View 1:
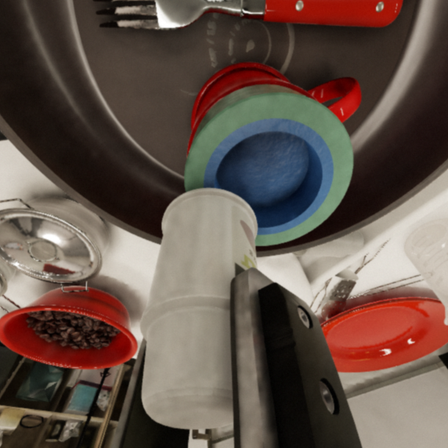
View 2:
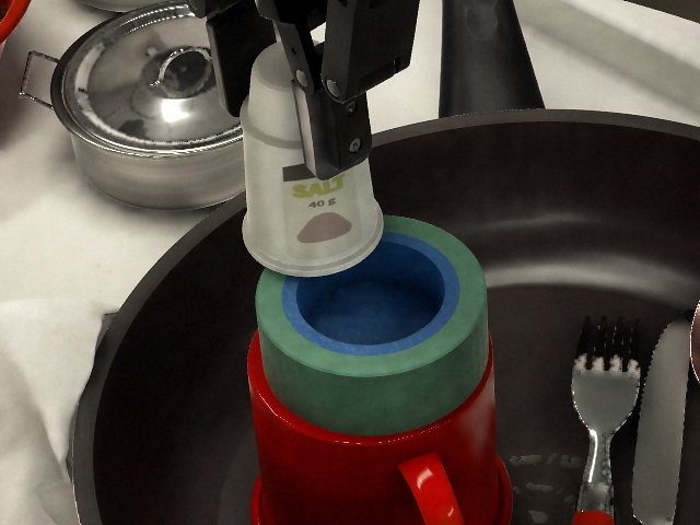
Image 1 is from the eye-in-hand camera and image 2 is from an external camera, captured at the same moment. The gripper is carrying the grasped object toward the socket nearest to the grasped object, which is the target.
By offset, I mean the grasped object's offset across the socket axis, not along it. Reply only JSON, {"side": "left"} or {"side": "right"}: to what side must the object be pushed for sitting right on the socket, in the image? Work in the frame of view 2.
{"side": "right"}

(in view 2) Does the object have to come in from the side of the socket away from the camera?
Yes

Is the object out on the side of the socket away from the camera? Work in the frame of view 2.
Yes

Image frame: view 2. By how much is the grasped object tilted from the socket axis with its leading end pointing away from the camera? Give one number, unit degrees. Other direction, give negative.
-0.2

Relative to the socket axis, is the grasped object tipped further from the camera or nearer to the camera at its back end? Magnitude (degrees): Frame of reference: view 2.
0.2 deg further
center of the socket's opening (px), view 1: [267, 186]
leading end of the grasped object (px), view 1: [210, 228]
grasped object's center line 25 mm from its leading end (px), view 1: [207, 267]
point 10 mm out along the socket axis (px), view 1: [272, 197]
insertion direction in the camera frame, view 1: [-0.03, -0.58, 0.82]
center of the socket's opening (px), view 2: [370, 291]
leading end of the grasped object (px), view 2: [313, 229]
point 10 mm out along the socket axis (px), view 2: [368, 269]
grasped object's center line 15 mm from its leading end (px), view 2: [309, 195]
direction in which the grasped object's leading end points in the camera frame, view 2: [0.07, 0.73, 0.68]
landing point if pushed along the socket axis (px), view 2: [313, 231]
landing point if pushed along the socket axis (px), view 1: [210, 226]

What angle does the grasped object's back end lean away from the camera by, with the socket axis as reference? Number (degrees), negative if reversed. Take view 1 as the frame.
0.2
